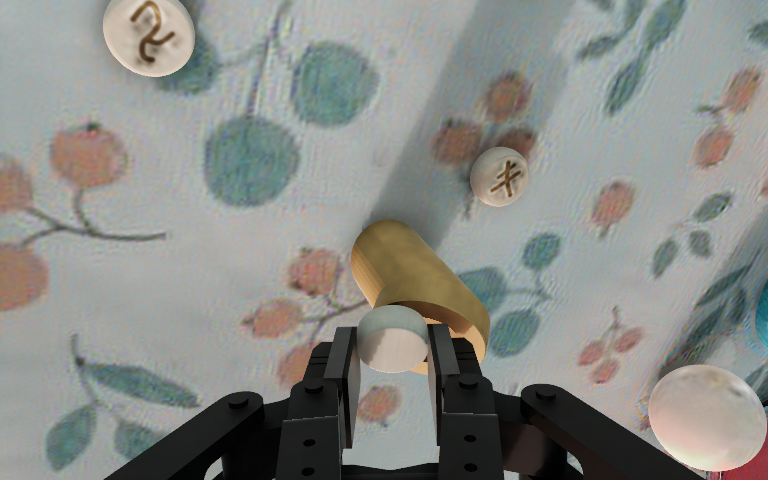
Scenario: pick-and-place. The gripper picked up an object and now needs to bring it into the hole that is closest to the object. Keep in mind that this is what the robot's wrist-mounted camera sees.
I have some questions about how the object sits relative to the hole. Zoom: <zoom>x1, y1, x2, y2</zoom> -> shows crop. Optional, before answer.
<zoom>270, 180, 510, 420</zoom>
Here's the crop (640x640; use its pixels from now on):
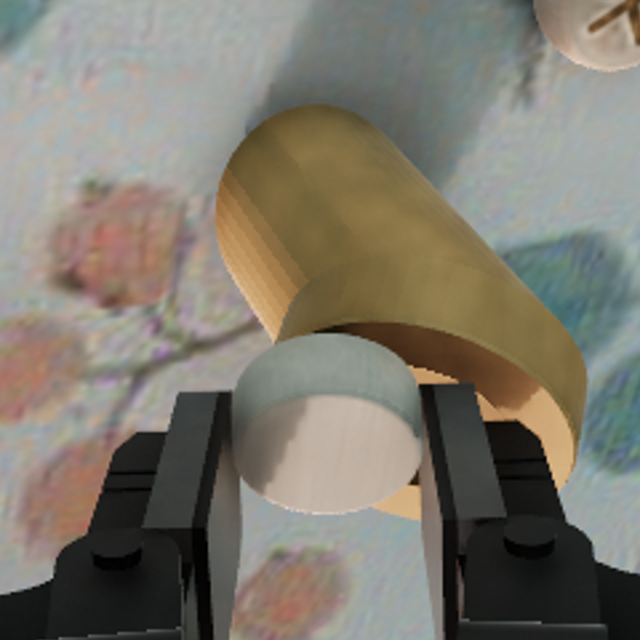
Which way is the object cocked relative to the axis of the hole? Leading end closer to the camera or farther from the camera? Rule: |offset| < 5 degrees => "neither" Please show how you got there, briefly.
If it were straight, the object would be seen about 54° from end-on
It's seen about 47° from end-on
Its tail end leans 54 - 47 = 7° closer to the camera, so its leading end points farther from the camera
So: farther
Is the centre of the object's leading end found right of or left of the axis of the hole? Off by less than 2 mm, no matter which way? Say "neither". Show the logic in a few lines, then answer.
Leading end at (326,394), hole at (414,429)
Gap along the axis ≈ 5.6 mm
Pushed straight in, it lands at (337,360)
Its miss has a component of 93.7 px left
Scale that way ≈ 7.71 px/mm
Offset = 93.7 / 7.71 = 12.2 mm
So: left
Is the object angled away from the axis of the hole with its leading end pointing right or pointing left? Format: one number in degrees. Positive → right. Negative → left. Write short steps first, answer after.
Leading end at (326,394)
10 mm back along its center line: (328,456)
If it were straight, that would be at (305,458)
The difference has a component of 21.1 px right
At about 8.28 px/mm, that's 21.1 / 8.28 = 2.5 mm
Its tail end leans asin(2.5 / 10) = 14° that way, so its leading end points left
So: -14
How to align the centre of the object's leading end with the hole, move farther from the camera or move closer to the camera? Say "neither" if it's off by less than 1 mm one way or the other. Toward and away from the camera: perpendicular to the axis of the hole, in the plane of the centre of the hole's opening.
farther
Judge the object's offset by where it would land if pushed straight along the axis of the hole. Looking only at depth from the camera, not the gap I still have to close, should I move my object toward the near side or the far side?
Toward the far side.
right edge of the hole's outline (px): (508,458)
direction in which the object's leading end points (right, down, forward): [-0.01, -0.62, 0.78]
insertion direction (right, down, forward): [0.26, -0.66, 0.70]
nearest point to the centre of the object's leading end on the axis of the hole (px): (405,463)
